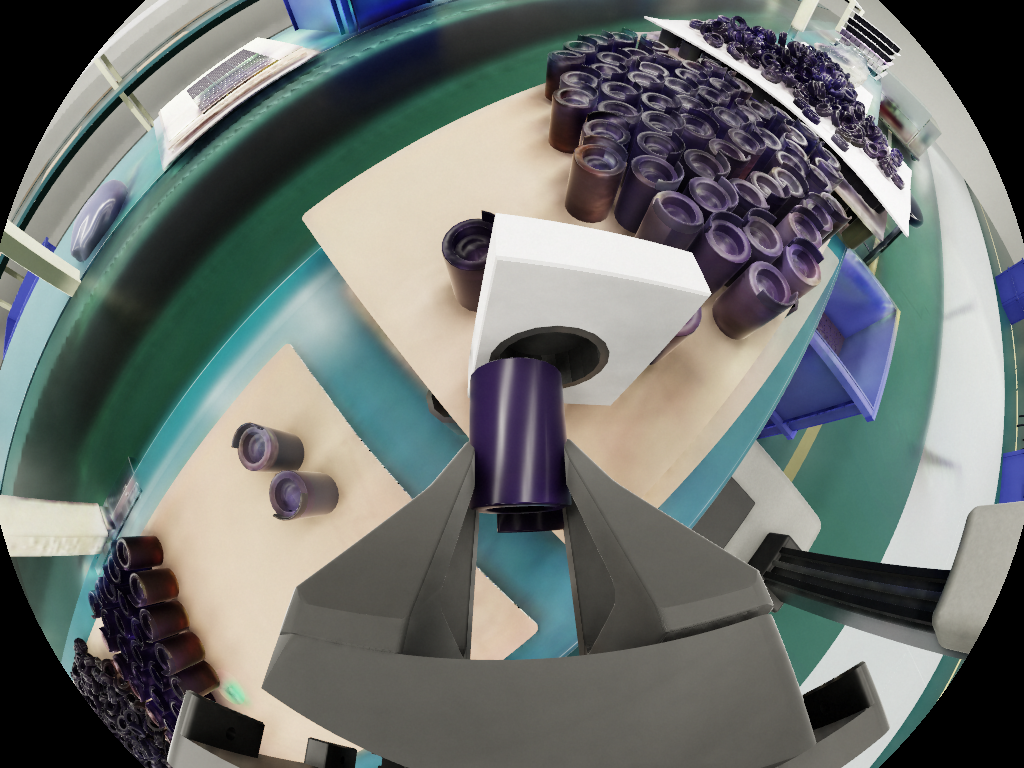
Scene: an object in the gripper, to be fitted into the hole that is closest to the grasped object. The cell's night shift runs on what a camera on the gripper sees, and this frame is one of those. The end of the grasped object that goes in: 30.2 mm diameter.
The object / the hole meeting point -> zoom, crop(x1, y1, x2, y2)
crop(390, 290, 670, 570)
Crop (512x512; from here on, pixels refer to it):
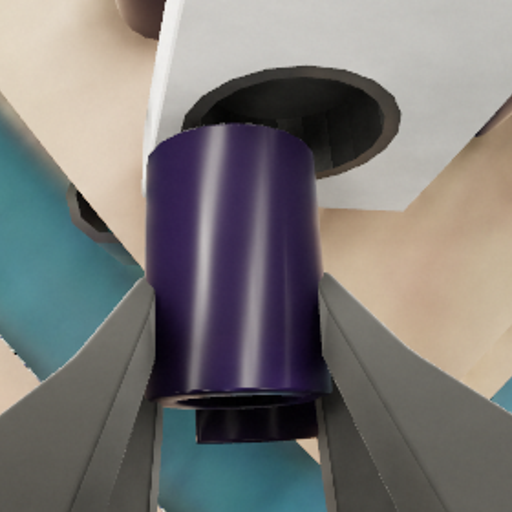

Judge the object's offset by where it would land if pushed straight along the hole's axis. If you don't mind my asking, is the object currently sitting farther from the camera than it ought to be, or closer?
farther

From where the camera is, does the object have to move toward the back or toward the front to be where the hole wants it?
front

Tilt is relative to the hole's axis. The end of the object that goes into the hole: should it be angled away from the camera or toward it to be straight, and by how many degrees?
Away from the camera, 3°

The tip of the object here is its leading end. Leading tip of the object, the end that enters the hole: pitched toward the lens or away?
Toward the lens
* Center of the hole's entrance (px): (291, 132)
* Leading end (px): (230, 161)
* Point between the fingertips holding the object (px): (235, 301)
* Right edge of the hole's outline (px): (384, 126)
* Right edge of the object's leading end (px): (313, 156)
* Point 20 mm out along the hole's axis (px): (301, 234)
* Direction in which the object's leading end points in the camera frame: [-0.03, -0.91, 0.42]
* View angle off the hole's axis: 59 degrees
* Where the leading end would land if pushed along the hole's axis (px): (229, 143)
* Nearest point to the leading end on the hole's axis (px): (293, 151)
